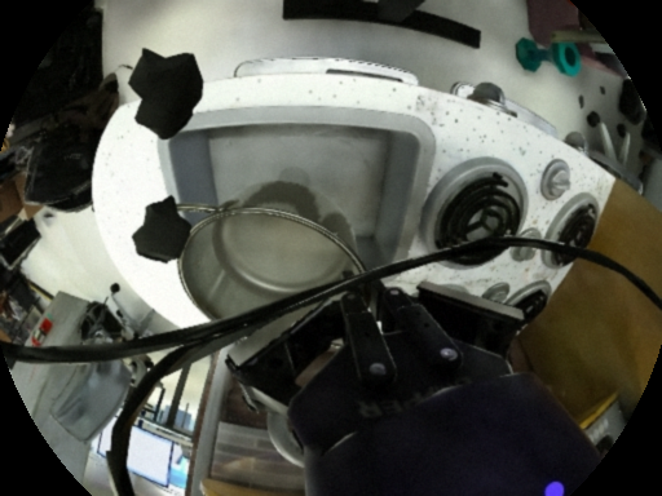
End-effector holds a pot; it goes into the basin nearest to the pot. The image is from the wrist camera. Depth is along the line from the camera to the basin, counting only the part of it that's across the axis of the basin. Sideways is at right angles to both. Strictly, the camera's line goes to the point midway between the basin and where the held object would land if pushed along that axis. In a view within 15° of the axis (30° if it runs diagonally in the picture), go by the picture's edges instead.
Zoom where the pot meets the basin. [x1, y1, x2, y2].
[120, 0, 530, 410]
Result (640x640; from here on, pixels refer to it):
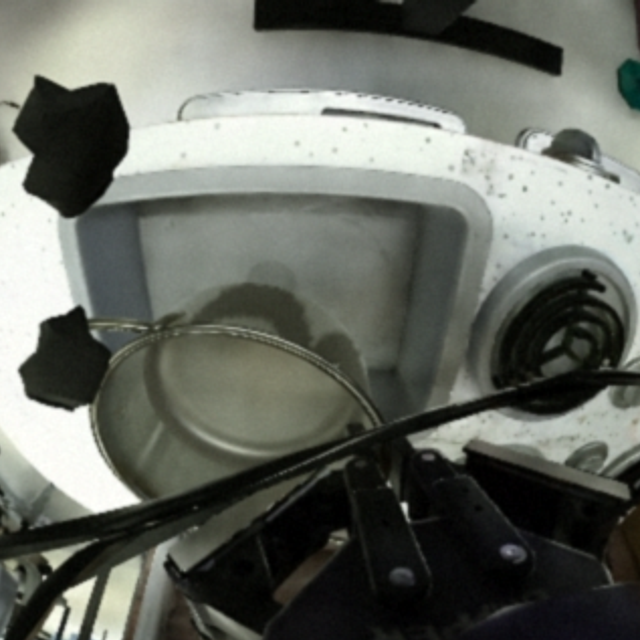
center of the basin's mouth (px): [258, 328]
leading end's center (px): [255, 379]
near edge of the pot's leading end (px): [283, 293]
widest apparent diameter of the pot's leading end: 190 px
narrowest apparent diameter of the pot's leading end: 154 px
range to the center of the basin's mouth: 22.0 cm
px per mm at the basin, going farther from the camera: 1.5
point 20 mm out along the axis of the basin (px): [252, 346]
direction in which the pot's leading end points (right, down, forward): [0.03, -0.60, 0.80]
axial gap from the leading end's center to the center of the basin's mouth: 32.2 mm
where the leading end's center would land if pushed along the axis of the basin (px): [264, 348]
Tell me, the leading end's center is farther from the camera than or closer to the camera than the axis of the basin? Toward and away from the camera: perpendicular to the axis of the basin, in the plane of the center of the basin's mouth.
farther
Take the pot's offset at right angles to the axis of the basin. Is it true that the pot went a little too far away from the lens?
Yes
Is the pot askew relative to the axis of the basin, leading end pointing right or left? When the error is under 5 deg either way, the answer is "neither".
neither
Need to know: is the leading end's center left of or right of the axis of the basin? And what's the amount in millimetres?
right, 7.1 mm
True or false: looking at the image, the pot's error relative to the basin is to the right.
True
